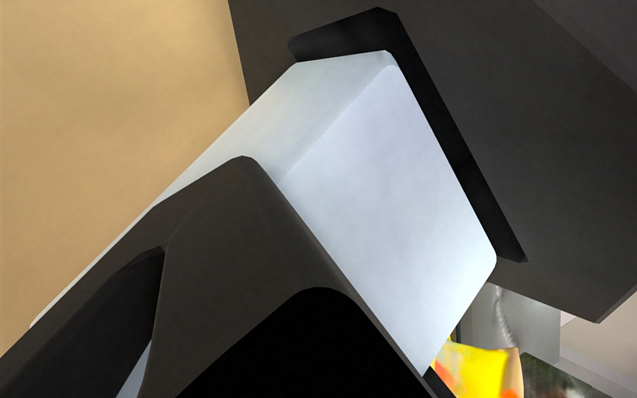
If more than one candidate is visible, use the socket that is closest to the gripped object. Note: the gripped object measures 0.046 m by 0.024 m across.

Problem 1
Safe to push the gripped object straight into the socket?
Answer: Not yet. Turn the gripped object 4.0 degrees counterclockwise, as seen from its tail end. Then slide it straight in.
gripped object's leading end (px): (405, 158)
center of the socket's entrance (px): (406, 152)
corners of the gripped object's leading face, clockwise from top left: (300, 57), (396, 42), (503, 253), (410, 225)
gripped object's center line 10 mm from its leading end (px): (372, 199)
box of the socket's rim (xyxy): [282, 1, 532, 267]
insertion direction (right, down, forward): [0.66, -0.71, 0.26]
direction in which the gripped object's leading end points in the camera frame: [0.63, -0.72, 0.29]
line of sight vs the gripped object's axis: 61.9 degrees
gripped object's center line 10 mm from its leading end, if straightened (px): (370, 199)
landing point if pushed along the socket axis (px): (409, 154)
